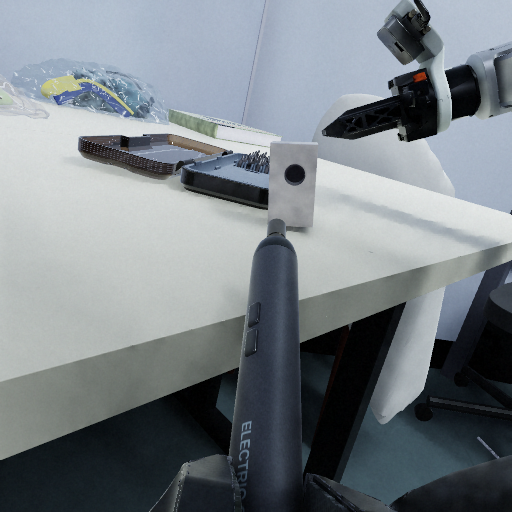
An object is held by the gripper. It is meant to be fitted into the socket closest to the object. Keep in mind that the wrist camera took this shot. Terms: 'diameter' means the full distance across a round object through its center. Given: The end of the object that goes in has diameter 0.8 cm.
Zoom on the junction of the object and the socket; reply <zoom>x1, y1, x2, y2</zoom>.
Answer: <zoom>210, 130, 360, 280</zoom>
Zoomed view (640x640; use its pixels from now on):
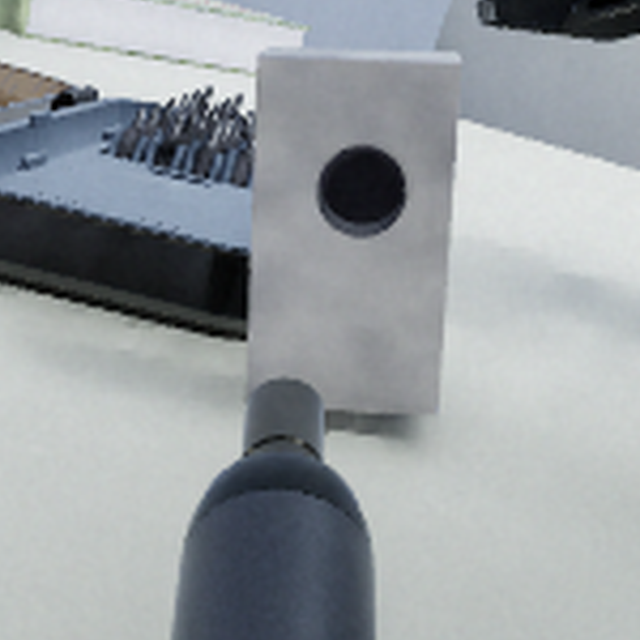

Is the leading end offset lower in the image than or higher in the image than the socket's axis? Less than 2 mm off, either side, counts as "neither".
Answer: Lower

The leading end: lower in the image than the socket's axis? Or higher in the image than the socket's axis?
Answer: Lower

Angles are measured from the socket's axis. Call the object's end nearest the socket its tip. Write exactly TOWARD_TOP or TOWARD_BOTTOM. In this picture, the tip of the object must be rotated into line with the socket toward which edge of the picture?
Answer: TOWARD_BOTTOM

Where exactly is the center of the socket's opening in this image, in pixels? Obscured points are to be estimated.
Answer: (361, 192)

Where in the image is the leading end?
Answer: (284, 409)

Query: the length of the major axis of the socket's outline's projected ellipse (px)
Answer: 93

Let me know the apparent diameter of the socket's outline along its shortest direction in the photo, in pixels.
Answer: 89

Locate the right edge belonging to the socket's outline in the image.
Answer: (407, 192)

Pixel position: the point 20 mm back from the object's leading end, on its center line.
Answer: (278, 536)

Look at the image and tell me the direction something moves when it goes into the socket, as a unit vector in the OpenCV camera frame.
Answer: [0.11, -0.31, 0.95]

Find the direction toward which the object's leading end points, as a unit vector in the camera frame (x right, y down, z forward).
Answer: [0.07, -0.60, 0.80]

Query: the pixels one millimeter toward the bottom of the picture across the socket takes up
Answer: 6.8

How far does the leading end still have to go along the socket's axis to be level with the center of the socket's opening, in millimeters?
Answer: Can't tell exactly from nearly end-on: probably 99 to 127 mm. A side view would settle it.

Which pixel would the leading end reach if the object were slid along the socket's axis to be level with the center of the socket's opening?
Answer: (326, 241)
